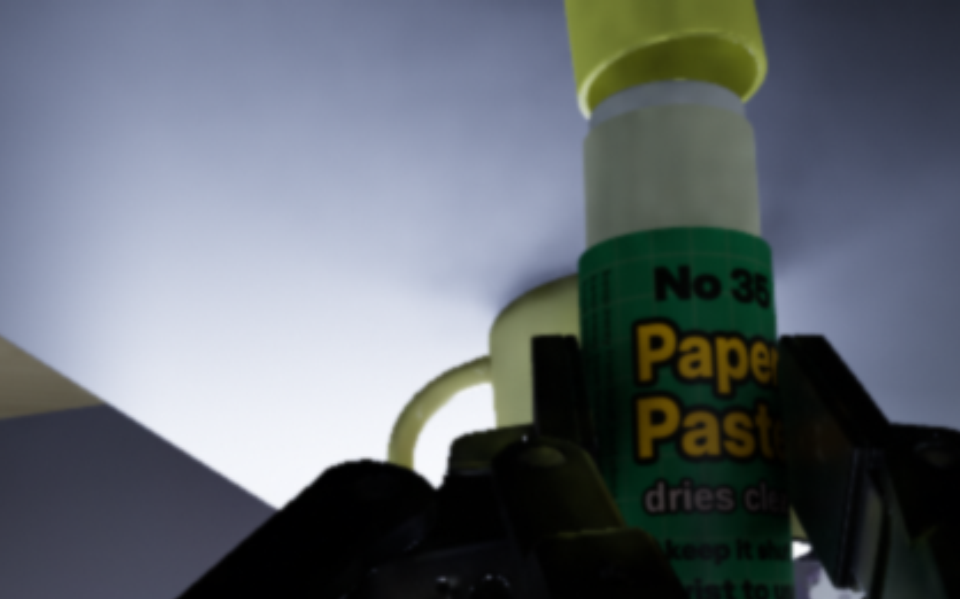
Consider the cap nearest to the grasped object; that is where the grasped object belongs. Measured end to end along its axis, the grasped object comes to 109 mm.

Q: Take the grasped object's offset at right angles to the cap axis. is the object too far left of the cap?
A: yes
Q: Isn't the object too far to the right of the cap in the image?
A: No
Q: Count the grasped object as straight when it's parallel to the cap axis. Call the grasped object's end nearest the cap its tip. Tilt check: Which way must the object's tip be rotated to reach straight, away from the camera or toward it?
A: The tip must be rotated 3° away from the camera.
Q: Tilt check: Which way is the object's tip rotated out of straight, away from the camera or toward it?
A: The tip is rotated 3° toward the camera.
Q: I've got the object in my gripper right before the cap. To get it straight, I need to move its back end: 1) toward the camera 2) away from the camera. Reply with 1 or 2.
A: 1
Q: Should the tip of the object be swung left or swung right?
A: It should be swung left.
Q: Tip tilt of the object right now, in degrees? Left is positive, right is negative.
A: -6°
